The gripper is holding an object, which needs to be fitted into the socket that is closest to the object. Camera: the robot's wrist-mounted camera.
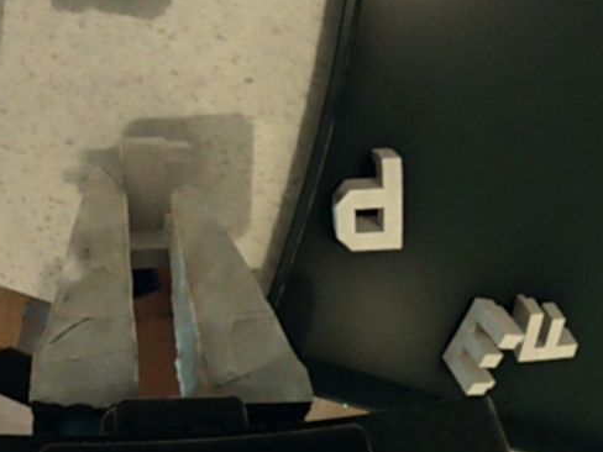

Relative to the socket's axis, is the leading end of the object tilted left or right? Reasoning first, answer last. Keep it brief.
Leading end at [154, 244]
30 mm back along its center line: [154, 140]
If it were straight, that would be at [132, 139]
The difference has a component of 21.0 px right
At about 3.99 px/mm, that's 21.0 / 3.99 = 5.3 mm
Its rear end leans asin(5.3 / 30) = 10° that way, so its leading end points left
=> left
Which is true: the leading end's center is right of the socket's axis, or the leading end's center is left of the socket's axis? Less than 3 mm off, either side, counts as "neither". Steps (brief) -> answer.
Leading end at [154, 244], socket at [122, 277]
Gap along the axis ≈ 7.1 mm
Pushed straight in, it lands at [158, 267]
Its miss has a component of 37.4 px right
Scale that way ≈ 3.54 px/mm
Offset = 37.4 / 3.54 = 10.6 mm
=> right
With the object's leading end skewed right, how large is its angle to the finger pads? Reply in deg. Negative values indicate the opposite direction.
0
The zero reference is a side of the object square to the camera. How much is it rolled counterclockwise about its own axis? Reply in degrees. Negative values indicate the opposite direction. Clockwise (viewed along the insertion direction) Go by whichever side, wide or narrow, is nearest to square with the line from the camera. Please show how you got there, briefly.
Across its leading end, its midline runs from [123, 246] to [184, 243]
Square to the camera, that would run from [123, 244] to [184, 245]
So it's rolled about 7° counterclockwise
=> 7
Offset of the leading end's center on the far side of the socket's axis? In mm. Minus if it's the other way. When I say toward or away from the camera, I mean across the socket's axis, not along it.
1.7
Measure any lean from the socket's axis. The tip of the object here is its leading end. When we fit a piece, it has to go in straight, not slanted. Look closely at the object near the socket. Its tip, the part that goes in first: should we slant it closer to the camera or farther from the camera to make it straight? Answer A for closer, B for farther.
A
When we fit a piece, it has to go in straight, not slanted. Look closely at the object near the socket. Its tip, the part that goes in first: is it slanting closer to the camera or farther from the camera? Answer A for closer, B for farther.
B
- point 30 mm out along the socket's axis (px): [97, 175]
